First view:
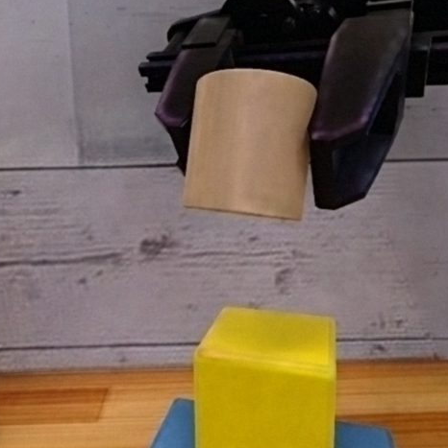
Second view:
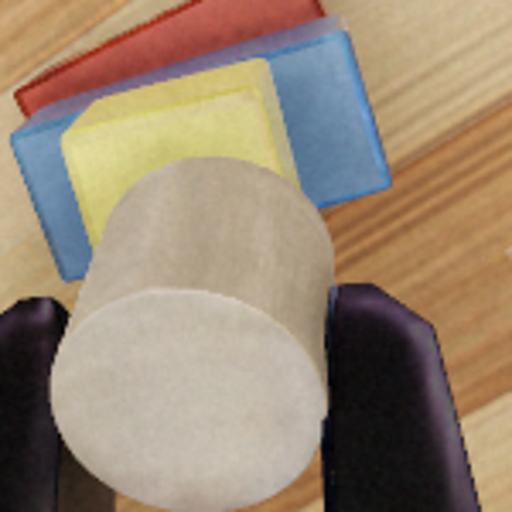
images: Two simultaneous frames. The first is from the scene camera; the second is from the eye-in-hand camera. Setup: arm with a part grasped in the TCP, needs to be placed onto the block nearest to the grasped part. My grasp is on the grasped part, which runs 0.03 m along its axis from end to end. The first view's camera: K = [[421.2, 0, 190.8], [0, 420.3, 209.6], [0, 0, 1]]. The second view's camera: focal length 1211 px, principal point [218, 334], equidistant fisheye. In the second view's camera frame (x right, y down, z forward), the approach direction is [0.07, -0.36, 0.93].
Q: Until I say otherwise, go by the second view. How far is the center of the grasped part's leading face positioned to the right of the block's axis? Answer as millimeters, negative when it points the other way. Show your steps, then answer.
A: Leading end at [217, 260], block at [182, 205]
Gap along the axis ≈ 28.4 mm
Pushed straight on, it lands at [232, 200]
Its miss has a component of 45.5 px to the right
Scale that way ≈ 7.0 px/mm
Offset = 45.5 / 7.0 = 6.5 mm
Final answer: 6.5

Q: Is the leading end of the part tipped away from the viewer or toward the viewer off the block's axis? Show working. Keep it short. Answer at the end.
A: If it were straight, the part would be seen about 18° from end-on
It's seen about 31° from end-on
Its tail end leans 31 - 18 = 13° away from the viewer, so its leading end points toward the viewer
Final answer: Toward

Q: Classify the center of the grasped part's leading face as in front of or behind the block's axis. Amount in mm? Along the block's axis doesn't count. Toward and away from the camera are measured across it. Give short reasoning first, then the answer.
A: The second view: leading end at [217, 260], block at [182, 205]
The first view: leading end at [240, 214], block at [269, 331]
Let g be the gap along the axis, d the offset away from the second view's camera, and s the offset to the right in the second view
s ≈ 6.5 mm
In the second view it looks 4.6 mm out along the axis: 0.28 g + 0.96 d - 0.06 s = 4.6
In the first view it looks 26.5 mm out along the axis: 0.91 g + 0.32 d + 0.27 s = 26.5
Solving: g = 28.3 mm, d = -3.0 mm
Final answer: In front, 3.0 mm
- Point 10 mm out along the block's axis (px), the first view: [270, 292]
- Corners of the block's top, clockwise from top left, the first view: [223, 303], [335, 315], [336, 371], [191, 351]
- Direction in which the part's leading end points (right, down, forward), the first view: [-0.12, 0.99, -0.01]
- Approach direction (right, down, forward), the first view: [0.02, 0.99, 0.16]
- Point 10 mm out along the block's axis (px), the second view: [175, 225]
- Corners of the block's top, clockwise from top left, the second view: [55, 137], [259, 85], [308, 274], [111, 319]
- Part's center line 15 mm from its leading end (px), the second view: [203, 328]
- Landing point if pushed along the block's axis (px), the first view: [241, 326]
